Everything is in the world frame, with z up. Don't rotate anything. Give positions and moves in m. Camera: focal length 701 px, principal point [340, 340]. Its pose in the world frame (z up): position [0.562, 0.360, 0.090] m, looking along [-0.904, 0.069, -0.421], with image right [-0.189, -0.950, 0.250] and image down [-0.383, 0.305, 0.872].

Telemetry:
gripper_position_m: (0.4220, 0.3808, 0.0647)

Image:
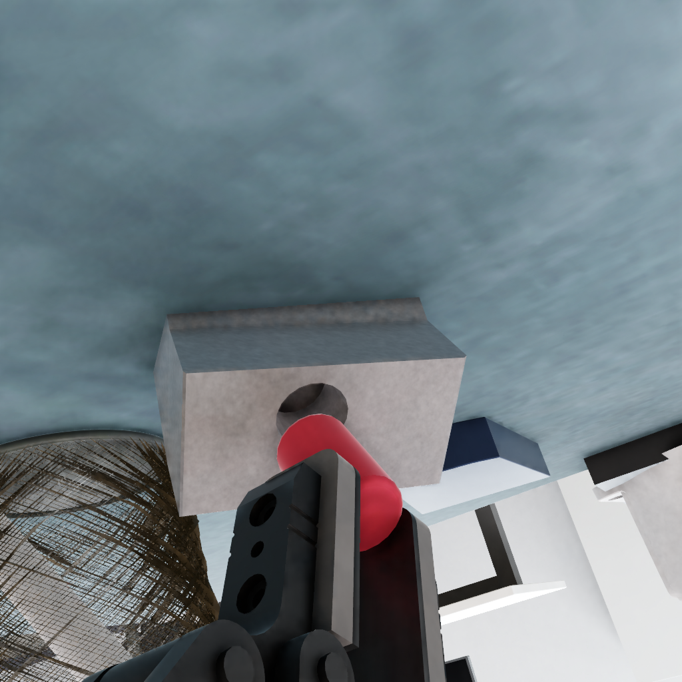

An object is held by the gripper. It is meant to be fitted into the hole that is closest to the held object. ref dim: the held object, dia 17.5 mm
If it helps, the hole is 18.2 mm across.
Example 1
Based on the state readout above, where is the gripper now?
(0.4220, 0.3808, 0.0647)
